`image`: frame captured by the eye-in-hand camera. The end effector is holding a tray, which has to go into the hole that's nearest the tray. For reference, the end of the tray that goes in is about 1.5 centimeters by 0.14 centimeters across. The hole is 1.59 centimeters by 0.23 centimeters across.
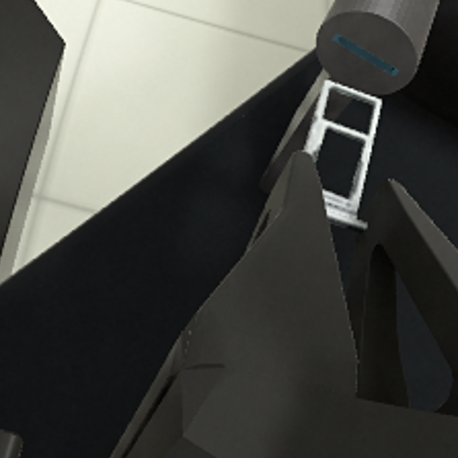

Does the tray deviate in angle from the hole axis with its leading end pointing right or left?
Left
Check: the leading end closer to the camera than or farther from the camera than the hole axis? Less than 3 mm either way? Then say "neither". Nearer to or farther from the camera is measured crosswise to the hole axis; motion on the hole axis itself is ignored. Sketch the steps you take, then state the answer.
Leading end at [353, 90], hole at [365, 54]
Gap along the axis ≈ 14.0 mm
Pushed straight in, it lands at [368, 55]
Its miss has a component of 0.9 px closer to the camera
Scale that way ≈ 3.09 px/mm
Offset = 0.9 / 3.09 = 0.3 mm
Answer: neither
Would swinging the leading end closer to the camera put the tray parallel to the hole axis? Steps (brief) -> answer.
Leading end at [353, 90]
20 mm back along its center line: [335, 166]
If it were straight, that would be at [327, 148]
The difference has a component of 18.6 px farther from the camera
At about 3.04 px/mm, that's 18.6 / 3.04 = 6.1 mm
Its back end leans asin(6.1 / 20) = 18° that way, so its leading end points closer to the camera
Answer: No
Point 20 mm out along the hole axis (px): [343, 106]
